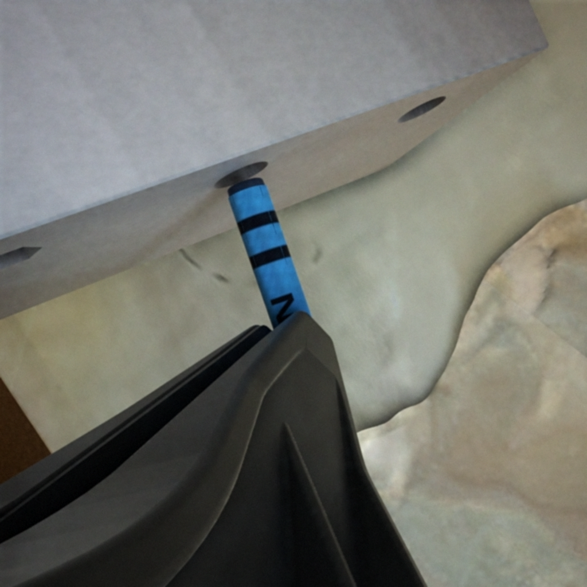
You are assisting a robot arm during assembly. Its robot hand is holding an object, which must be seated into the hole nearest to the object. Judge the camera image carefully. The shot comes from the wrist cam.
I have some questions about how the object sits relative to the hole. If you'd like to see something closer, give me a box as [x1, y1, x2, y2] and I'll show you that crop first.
[160, 120, 380, 340]
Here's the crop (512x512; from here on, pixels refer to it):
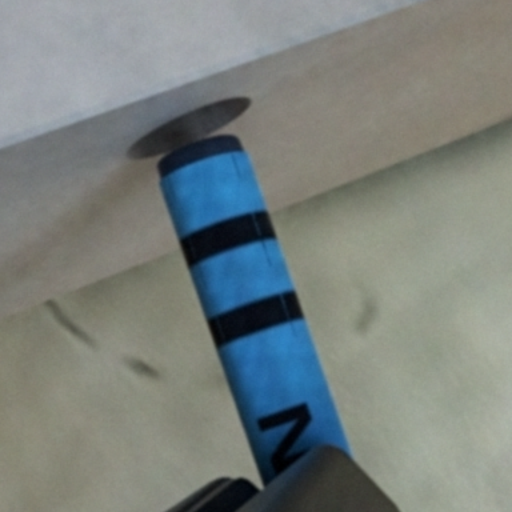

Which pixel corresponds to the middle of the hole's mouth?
(188, 128)

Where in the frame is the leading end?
(196, 148)

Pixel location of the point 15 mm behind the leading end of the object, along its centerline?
(255, 318)

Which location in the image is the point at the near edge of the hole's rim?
(182, 114)

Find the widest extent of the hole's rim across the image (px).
137

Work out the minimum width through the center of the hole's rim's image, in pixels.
29

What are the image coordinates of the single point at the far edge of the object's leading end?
(200, 156)

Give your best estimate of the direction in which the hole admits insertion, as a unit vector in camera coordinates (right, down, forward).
[-0.41, -0.91, 0.00]

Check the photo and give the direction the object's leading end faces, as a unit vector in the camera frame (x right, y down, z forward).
[-0.33, -0.94, 0.01]

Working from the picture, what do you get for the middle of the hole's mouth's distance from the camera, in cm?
12.4 cm

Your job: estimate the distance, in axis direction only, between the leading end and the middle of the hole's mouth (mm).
2

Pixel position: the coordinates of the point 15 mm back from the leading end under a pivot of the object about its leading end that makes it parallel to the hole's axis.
(270, 312)

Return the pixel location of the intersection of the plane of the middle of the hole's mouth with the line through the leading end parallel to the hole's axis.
(187, 128)

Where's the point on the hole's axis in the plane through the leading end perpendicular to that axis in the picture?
(198, 149)

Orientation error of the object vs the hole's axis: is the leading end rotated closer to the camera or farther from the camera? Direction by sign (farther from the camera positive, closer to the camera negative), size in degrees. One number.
0

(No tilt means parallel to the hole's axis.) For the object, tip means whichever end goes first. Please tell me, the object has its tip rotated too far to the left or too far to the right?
Too far to the right.
